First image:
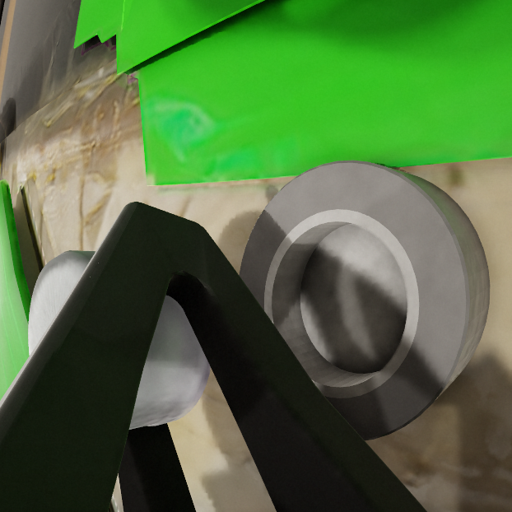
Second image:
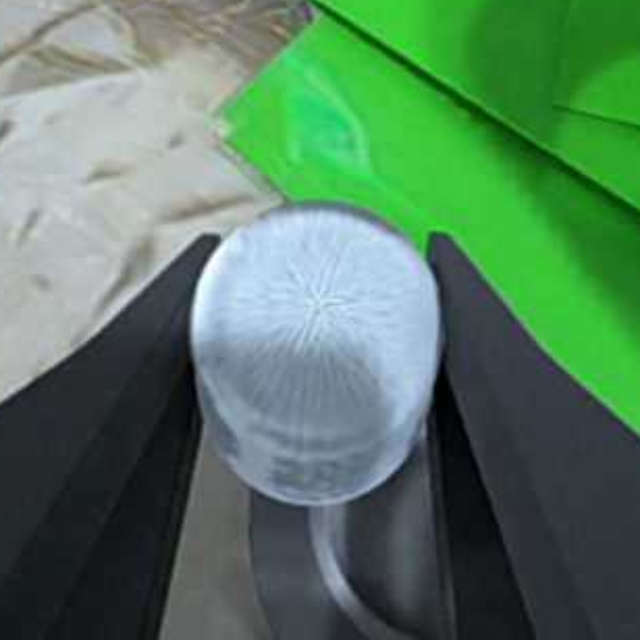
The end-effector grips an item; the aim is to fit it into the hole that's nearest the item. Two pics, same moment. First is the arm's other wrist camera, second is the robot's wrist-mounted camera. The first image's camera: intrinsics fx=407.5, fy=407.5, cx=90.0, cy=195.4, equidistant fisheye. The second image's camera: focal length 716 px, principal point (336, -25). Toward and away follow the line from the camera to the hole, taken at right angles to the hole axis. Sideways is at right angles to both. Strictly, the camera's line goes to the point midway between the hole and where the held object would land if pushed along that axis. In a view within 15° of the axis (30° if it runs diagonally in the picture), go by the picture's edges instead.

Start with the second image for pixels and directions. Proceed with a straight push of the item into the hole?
No. Tilt the item's back end 4° left, pivoting on its leading end. Move the item 1.7 cm right and 0.7 cm to the near side. Then guide it straight in.
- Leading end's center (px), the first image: (150, 337)
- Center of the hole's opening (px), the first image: (332, 305)
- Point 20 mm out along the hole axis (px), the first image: (267, 320)
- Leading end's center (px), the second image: (315, 365)
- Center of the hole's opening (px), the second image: (428, 499)
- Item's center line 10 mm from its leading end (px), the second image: (316, 333)
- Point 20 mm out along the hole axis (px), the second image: (435, 455)
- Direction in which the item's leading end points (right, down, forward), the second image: [-0.03, 0.76, 0.65]
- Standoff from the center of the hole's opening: 3.1 cm
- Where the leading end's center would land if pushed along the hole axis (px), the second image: (325, 445)
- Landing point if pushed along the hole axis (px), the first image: (267, 318)

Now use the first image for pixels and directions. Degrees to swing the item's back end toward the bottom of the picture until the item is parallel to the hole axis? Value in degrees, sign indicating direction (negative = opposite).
1

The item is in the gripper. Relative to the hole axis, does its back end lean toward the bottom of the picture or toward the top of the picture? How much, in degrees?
1° up
